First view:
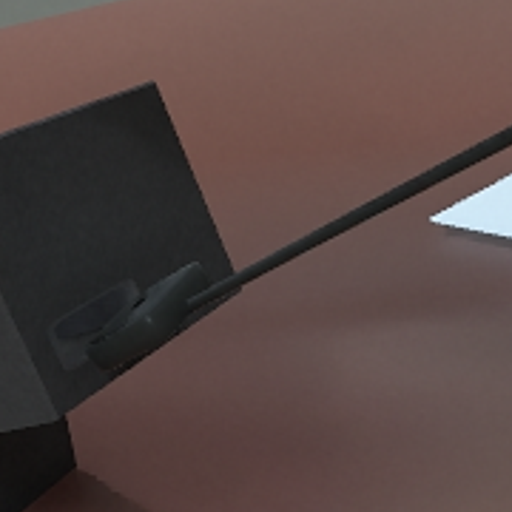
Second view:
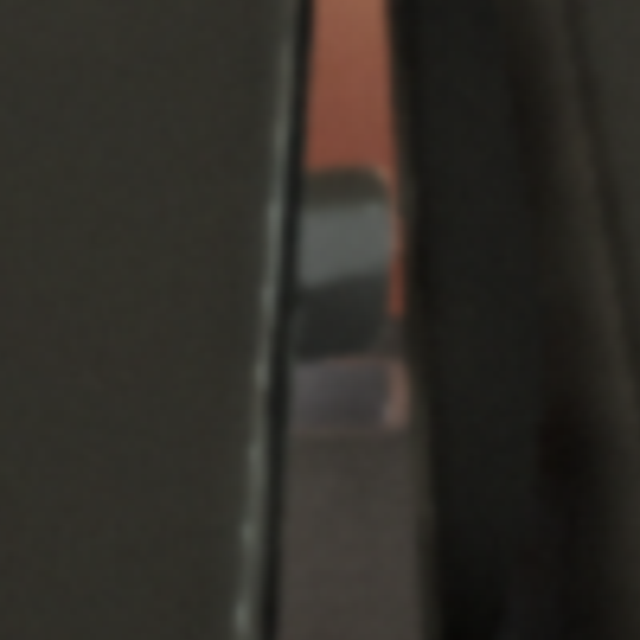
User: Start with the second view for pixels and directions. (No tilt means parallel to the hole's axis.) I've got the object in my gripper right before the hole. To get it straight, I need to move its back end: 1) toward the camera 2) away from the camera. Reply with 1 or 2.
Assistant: 2
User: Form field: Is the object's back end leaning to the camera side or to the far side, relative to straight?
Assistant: The back end leans 10.1° to the camera side.
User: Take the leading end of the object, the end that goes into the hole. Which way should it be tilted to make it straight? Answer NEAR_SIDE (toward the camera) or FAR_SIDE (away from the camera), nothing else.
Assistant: NEAR_SIDE
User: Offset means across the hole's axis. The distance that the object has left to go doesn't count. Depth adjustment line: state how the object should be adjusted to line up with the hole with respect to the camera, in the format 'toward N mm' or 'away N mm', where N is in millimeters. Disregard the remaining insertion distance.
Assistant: toward 1.6 mm
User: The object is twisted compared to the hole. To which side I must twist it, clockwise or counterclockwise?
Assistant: Clockwise
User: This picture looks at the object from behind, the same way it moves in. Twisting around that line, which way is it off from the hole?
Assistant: Counterclockwise.
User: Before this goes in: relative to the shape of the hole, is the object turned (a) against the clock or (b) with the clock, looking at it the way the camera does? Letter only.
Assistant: a
